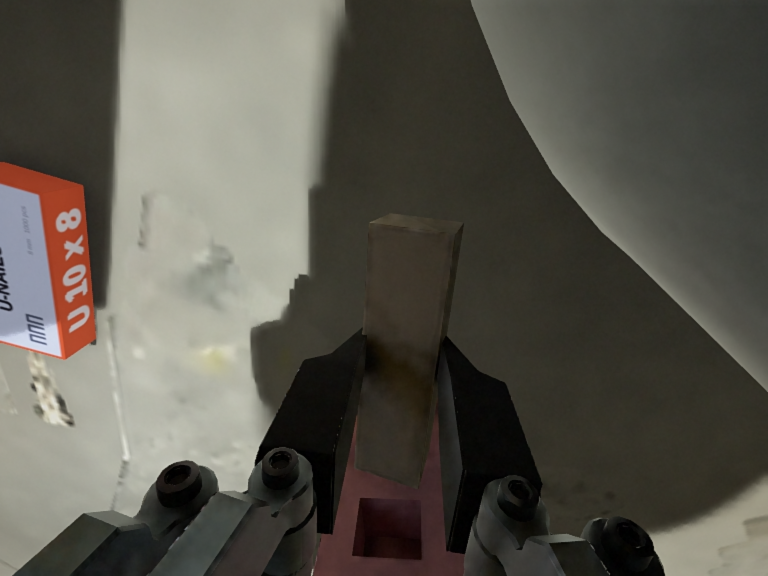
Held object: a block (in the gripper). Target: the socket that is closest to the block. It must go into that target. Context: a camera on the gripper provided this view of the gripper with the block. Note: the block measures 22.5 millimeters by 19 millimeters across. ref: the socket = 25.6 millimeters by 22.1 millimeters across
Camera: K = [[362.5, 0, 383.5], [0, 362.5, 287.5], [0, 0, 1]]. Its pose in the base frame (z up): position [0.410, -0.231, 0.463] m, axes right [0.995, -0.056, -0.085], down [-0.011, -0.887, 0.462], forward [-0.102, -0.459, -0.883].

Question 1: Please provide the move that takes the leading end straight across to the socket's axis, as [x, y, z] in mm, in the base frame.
[-3.3, 0.0, 3.6]
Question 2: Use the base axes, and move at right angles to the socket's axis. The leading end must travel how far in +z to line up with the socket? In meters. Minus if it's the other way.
0.0036
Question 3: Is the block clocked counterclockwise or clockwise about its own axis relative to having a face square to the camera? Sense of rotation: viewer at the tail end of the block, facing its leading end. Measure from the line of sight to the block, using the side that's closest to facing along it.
Clockwise
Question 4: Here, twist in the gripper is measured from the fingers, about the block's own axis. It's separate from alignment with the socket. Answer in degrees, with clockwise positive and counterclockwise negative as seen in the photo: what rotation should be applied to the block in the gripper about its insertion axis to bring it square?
-13.3°
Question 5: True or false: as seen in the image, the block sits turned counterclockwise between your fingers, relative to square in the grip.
False
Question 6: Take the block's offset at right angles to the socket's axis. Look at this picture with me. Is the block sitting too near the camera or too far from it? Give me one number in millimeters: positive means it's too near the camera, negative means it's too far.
-3.1 mm
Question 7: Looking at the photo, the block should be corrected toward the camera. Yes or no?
Yes
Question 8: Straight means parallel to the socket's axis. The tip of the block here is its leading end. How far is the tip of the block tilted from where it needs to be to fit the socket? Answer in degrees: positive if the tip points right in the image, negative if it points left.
-7.9°
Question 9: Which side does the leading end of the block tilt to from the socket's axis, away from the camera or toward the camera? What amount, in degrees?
Toward, 6.4 degrees
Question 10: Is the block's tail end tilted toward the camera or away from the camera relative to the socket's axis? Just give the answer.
Away
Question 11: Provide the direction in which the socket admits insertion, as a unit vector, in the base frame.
[0.00, -1.00, 0.00]
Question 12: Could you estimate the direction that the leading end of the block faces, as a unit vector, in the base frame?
[-0.12, -0.98, 0.13]
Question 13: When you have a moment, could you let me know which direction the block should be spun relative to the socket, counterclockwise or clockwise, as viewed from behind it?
Counterclockwise
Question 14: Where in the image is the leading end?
(393, 458)
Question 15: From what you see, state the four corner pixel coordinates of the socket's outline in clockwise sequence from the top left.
(359, 497), (420, 500), (421, 560), (351, 556)
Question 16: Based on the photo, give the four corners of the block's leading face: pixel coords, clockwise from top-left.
(372, 431), (429, 448), (418, 490), (353, 468)
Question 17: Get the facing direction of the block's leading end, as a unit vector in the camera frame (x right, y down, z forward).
[-0.08, 0.93, 0.35]
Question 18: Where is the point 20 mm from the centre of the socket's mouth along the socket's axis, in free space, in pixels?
(385, 494)
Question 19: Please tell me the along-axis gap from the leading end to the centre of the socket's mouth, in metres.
0.0353 m
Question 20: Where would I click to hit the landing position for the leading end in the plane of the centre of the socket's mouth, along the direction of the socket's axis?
(397, 517)
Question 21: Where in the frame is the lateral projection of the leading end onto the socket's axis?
(383, 466)
